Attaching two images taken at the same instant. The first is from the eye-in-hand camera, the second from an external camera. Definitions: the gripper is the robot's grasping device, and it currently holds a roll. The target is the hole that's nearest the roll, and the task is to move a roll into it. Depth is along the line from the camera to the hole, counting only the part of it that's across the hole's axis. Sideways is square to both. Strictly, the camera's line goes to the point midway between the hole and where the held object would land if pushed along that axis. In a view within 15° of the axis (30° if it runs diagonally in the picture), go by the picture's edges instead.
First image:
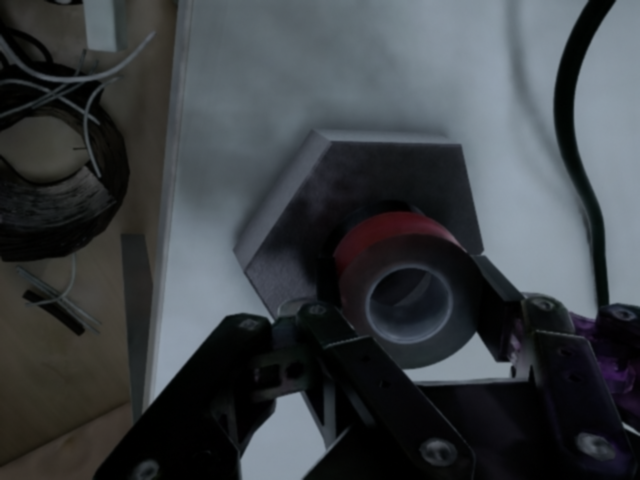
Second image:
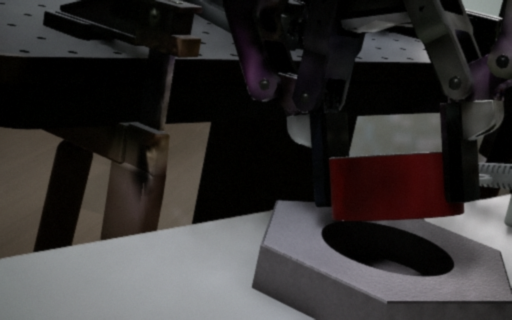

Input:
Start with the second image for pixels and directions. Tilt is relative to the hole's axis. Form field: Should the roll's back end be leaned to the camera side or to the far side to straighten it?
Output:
The back end should be leaned 14° to the camera side.
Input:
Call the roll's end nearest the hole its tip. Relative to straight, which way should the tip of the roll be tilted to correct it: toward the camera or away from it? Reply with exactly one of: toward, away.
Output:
away
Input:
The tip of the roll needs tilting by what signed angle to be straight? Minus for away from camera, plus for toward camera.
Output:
-14°
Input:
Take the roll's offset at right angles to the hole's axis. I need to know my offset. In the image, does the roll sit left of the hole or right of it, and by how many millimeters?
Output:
Right of it, 1.0 mm
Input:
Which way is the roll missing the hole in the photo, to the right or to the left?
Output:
It's missing it to the right.
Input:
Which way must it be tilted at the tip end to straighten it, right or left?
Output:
left
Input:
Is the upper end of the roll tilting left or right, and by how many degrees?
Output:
Left, 17 degrees
